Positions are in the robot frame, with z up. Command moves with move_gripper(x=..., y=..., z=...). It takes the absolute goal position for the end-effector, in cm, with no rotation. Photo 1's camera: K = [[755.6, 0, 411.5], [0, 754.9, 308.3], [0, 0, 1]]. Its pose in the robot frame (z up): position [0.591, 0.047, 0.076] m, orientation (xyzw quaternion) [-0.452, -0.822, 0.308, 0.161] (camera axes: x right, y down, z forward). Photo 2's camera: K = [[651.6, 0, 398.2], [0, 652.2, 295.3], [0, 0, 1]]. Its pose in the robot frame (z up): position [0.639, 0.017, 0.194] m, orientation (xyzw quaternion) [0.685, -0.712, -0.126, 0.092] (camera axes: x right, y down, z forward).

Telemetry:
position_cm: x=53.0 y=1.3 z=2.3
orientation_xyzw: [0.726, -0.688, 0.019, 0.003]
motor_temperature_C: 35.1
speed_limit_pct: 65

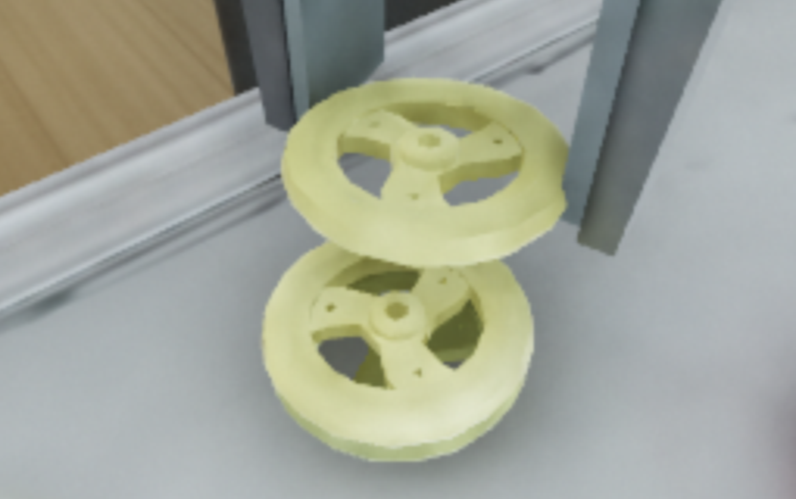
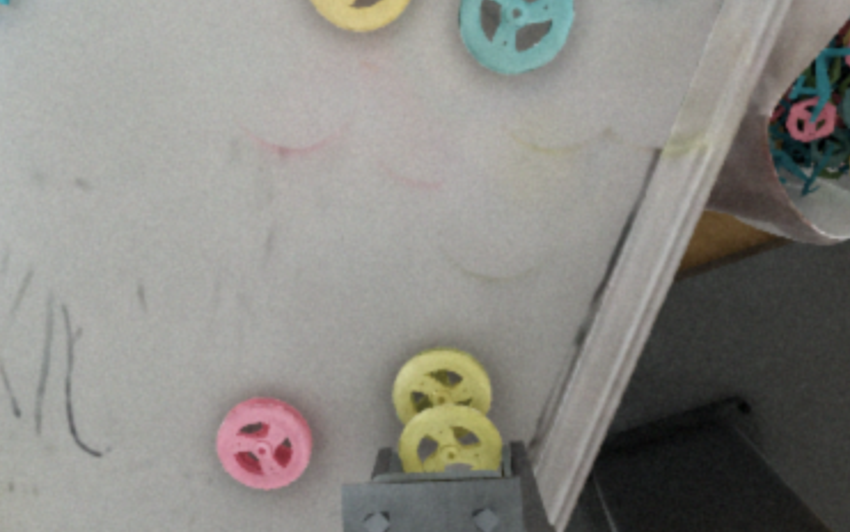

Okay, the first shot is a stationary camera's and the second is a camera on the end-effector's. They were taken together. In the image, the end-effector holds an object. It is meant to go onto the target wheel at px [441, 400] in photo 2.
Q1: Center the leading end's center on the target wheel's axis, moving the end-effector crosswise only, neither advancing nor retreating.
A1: move_gripper(x=53.9, y=1.5, z=2.3)
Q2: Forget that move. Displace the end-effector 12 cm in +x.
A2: move_gripper(x=65.0, y=1.3, z=2.3)
